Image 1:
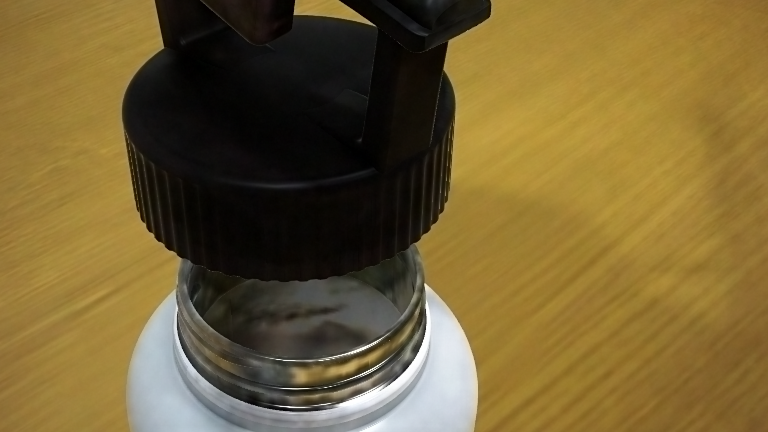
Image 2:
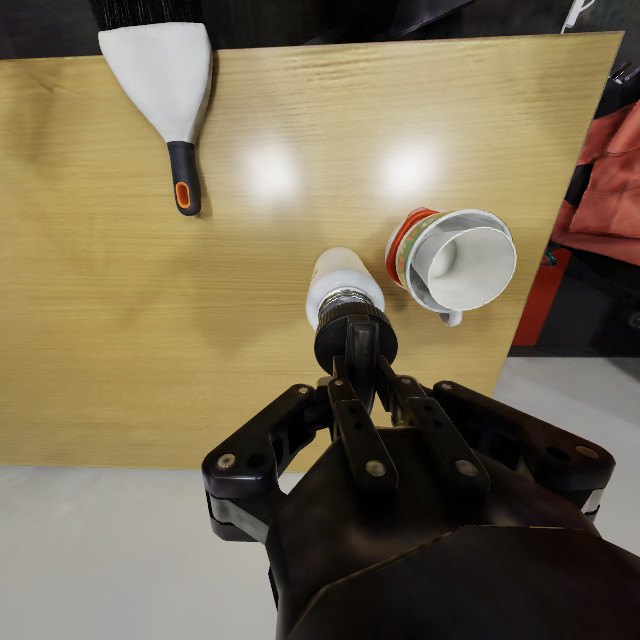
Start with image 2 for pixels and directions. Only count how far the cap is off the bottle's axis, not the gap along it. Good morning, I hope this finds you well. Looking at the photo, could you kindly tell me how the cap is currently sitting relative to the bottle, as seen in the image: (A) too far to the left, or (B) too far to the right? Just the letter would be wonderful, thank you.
B
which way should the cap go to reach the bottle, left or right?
left
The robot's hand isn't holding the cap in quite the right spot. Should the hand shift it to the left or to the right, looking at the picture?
It should shift it to the left.
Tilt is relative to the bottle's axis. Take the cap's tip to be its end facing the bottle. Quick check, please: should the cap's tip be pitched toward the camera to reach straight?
No
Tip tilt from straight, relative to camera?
4° toward the camera.
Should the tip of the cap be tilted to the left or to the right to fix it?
The tip should be tilted to the left.
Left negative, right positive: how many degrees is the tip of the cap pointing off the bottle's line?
2°
